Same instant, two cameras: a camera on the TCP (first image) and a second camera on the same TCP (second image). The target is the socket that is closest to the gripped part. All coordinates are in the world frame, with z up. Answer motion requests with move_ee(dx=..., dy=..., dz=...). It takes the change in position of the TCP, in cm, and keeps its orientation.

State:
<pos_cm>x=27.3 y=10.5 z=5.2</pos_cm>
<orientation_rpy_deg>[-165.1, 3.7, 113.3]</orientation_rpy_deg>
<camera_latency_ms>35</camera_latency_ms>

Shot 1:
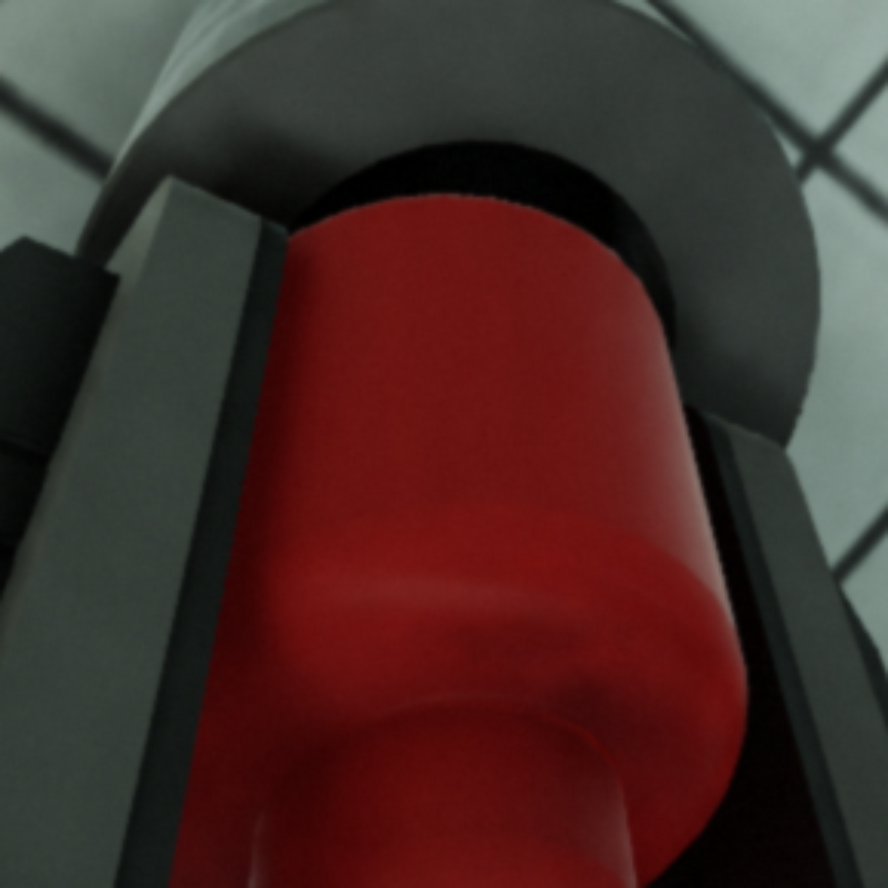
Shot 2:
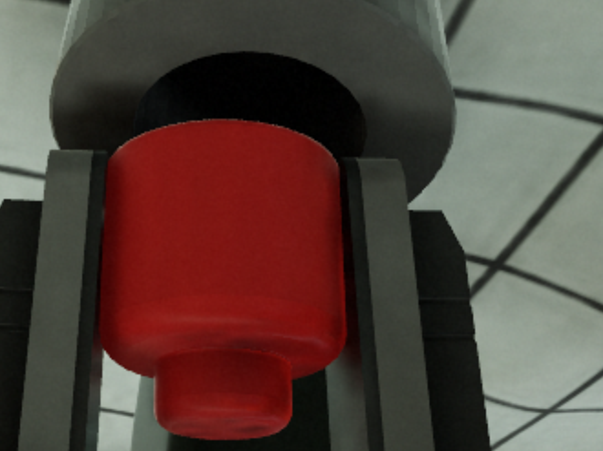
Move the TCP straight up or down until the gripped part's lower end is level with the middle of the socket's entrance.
move_ee(dx=0.0, dy=0.0, dz=-0.7)

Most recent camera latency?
35 ms
